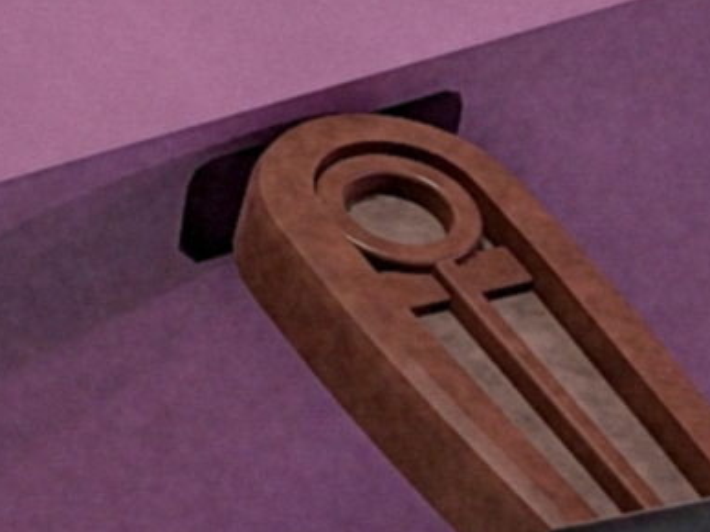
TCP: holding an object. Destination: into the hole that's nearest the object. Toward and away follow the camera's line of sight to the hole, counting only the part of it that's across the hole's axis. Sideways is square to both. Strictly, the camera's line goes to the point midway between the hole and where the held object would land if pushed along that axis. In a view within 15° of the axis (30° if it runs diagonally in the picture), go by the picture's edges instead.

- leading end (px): [311, 150]
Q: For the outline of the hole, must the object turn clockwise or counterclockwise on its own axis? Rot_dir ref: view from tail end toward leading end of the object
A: counterclockwise
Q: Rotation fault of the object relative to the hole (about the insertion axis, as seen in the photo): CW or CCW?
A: CW
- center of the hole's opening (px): [321, 176]
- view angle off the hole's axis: 52.7°
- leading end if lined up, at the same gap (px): [323, 177]
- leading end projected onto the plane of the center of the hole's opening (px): [309, 149]
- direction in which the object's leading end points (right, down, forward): [-0.52, -0.59, 0.61]
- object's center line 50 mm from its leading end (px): [603, 493]
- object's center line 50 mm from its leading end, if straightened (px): [600, 496]
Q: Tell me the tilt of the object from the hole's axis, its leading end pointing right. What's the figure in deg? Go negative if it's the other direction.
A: -0.5
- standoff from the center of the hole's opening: 0.2 mm
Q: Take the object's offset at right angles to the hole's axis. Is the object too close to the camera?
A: Yes.
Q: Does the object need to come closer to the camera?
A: No.
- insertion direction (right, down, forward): [-0.52, -0.60, 0.61]
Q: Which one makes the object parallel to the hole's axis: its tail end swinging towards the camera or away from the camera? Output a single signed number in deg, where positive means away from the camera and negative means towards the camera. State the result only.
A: 0.0
